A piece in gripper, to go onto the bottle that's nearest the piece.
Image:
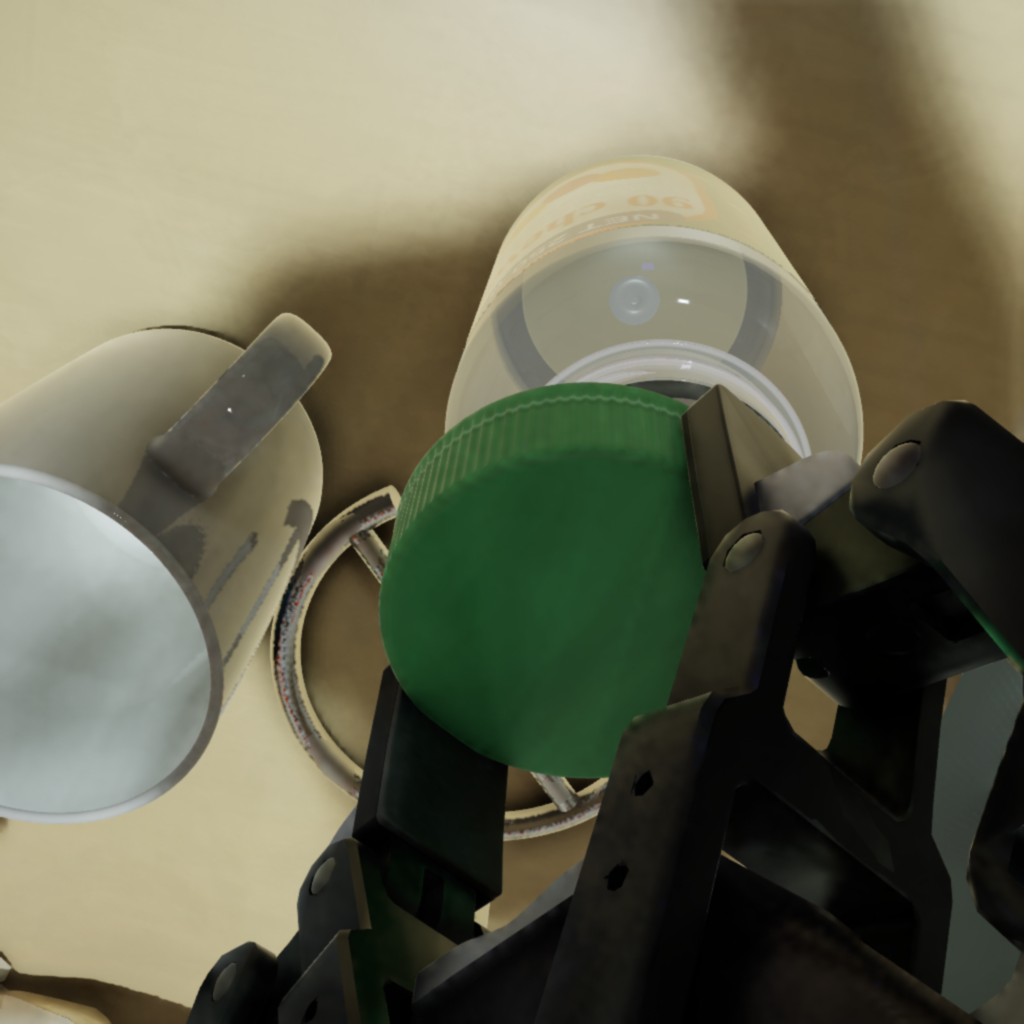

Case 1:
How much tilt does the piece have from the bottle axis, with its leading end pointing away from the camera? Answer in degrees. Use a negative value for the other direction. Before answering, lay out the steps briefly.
If it were straight, the piece would be seen about 26° from end-on
It's seen about 35° from end-on
Its rear end leans 35 - 26 = 9° away from the camera, so its leading end points toward the camera
=> -9

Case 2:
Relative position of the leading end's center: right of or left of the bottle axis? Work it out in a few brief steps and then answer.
Leading end at (585, 553), bottle at (659, 519)
Gap along the axis ≈ 17.2 mm
Pushed straight on, it lands at (586, 508)
Its miss has a component of 71.9 px left
Scale that way ≈ 6.06 px/mm
Offset = 71.9 / 6.06 = 11.9 mm
=> left

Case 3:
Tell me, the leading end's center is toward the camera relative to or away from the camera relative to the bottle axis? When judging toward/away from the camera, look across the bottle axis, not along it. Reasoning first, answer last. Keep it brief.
Leading end at (585, 553), bottle at (659, 519)
Gap along the axis ≈ 17.2 mm
Pushed straight on, it lands at (586, 508)
Its miss has a component of 14.3 px toward the camera
Scale that way ≈ 5.51 px/mm
Offset = 14.3 / 5.51 = 2.6 mm
=> toward
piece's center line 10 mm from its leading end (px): (586, 593)
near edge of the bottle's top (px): (654, 377)
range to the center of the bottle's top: 20.0 cm
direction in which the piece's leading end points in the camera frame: [0.05, -0.54, 0.84]
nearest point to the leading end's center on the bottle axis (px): (664, 565)
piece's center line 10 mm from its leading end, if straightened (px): (585, 584)
